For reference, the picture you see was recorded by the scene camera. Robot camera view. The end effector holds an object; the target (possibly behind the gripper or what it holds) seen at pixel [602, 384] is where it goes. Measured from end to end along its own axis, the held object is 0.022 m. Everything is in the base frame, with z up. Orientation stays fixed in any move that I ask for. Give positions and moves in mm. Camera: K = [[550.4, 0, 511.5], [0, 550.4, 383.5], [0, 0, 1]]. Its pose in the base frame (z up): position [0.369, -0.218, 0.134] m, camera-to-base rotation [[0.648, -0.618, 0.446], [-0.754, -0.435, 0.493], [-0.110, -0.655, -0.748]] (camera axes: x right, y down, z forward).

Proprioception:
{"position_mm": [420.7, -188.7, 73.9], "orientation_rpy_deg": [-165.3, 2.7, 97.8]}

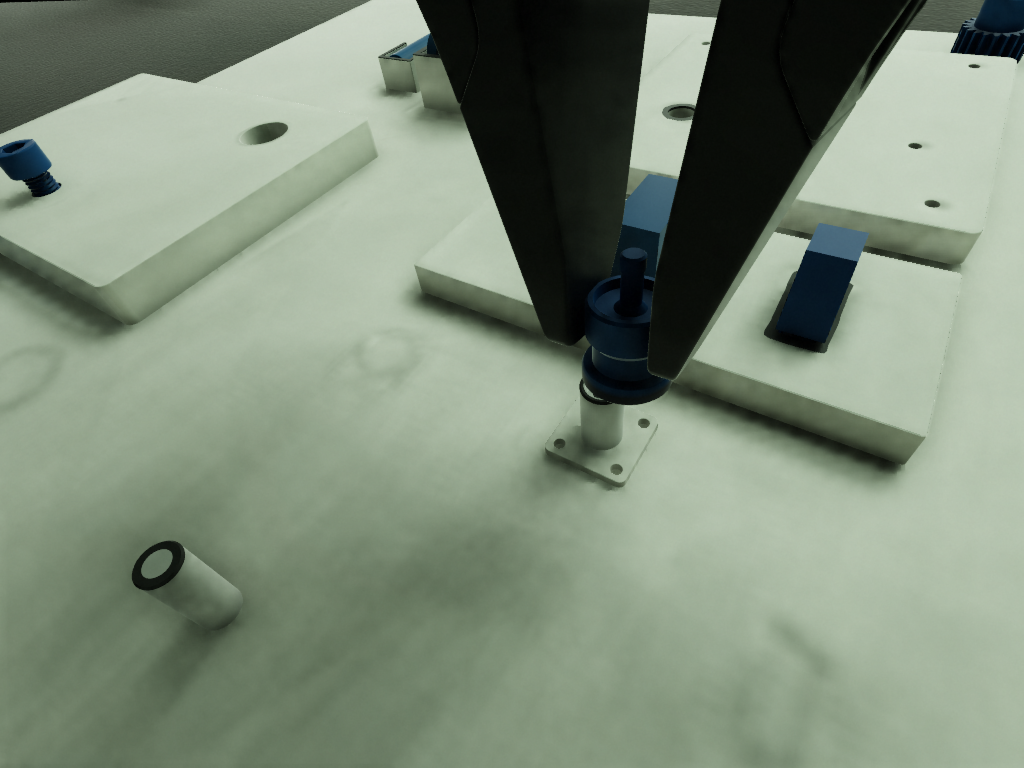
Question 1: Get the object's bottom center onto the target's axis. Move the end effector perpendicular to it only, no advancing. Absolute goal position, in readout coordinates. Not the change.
[423.0, -182.6, 73.9]

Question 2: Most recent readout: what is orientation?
[-165.3, 2.7, 97.8]

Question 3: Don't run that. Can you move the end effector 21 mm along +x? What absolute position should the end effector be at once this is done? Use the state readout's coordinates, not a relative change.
[441.7, -188.7, 73.9]
